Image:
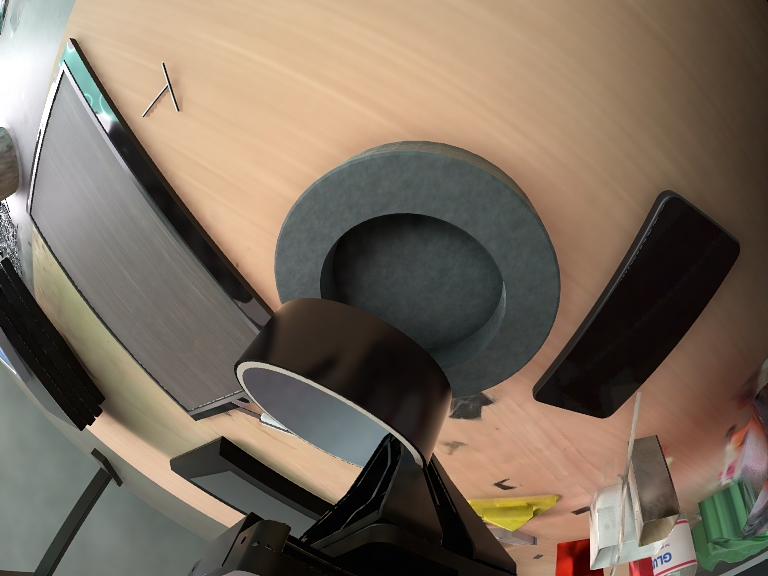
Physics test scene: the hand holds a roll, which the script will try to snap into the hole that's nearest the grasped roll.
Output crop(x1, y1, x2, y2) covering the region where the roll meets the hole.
crop(150, 116, 610, 576)
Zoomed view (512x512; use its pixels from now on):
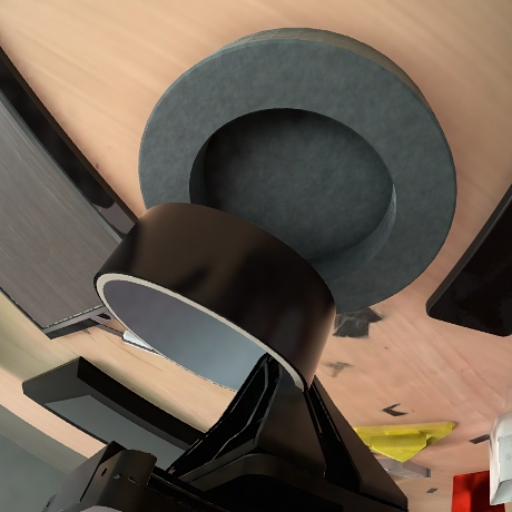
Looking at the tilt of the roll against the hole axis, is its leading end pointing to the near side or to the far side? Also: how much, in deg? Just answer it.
Near side, 14 degrees
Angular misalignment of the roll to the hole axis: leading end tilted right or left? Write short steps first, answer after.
Leading end at (229, 283)
30 mm back along its center line: (193, 347)
If it were straight, that would be at (205, 344)
The difference has a component of 11.5 px left
At about 2.9 px/mm, that's 11.5 / 2.9 = 4.0 mm
Its back end leans asin(4.0 / 30) = 8° that way, so its leading end points right
Answer: Right
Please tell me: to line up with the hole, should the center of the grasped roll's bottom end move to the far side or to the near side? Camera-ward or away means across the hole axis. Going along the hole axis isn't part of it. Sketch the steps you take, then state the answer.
Leading end at (229, 283), hole at (289, 209)
Gap along the axis ≈ 27.2 mm
Pushed straight in, it lands at (247, 239)
Its miss has a component of 42.1 px to the far side
Scale that way ≈ 1.84 px/mm
Offset = 42.1 / 1.84 = 22.9 mm
Answer: Near side
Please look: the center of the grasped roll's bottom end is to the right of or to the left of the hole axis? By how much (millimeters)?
Left, 12.6 mm
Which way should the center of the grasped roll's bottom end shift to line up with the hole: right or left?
Right
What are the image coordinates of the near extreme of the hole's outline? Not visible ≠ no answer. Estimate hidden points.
(323, 114)
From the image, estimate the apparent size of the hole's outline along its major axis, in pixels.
209 px
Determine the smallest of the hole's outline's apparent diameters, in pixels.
172 px
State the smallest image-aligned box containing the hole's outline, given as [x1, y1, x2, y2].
[189, 108, 396, 283]
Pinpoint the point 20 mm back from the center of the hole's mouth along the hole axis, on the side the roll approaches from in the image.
(280, 240)
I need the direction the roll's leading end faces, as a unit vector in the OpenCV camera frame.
[0.39, -0.66, 0.65]
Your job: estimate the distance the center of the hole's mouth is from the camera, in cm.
15.5 cm
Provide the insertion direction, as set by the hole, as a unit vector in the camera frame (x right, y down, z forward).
[0.22, -0.53, 0.82]
